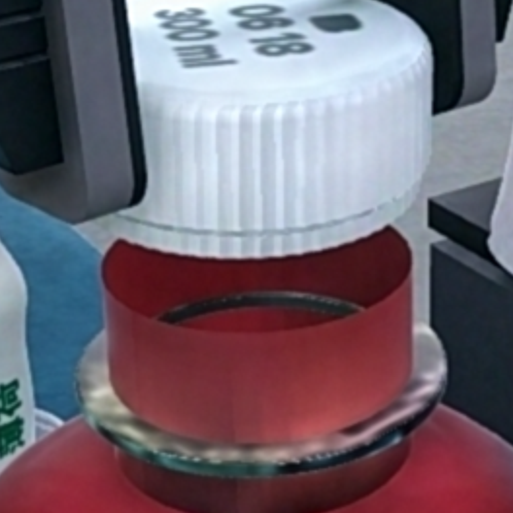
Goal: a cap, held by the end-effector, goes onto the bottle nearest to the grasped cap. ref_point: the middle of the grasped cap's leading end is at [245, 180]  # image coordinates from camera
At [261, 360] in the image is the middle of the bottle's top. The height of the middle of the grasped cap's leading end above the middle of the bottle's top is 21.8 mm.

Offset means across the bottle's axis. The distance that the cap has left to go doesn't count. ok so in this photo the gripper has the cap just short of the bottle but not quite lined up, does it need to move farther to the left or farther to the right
farther to the right

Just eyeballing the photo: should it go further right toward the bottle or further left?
It should go further right.

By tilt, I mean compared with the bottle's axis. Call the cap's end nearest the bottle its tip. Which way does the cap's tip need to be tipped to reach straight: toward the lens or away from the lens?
Toward the lens, by 2°.

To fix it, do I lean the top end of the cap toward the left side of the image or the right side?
Left side

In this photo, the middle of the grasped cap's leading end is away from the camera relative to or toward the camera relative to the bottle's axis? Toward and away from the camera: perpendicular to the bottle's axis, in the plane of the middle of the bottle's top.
away

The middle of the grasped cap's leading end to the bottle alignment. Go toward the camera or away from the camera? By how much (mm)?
1.9 mm toward

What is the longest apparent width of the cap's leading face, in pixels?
351

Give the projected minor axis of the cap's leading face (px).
145

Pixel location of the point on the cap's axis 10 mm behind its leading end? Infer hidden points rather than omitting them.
[244, 96]

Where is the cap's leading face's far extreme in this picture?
[243, 114]

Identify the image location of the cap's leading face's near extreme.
[247, 260]

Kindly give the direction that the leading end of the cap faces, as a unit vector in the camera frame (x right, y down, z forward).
[0.00, 0.93, 0.38]

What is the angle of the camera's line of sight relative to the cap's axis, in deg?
66

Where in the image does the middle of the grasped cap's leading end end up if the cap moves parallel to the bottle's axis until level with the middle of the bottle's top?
[252, 352]

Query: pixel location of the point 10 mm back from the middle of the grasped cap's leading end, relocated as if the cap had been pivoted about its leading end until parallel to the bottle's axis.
[241, 95]
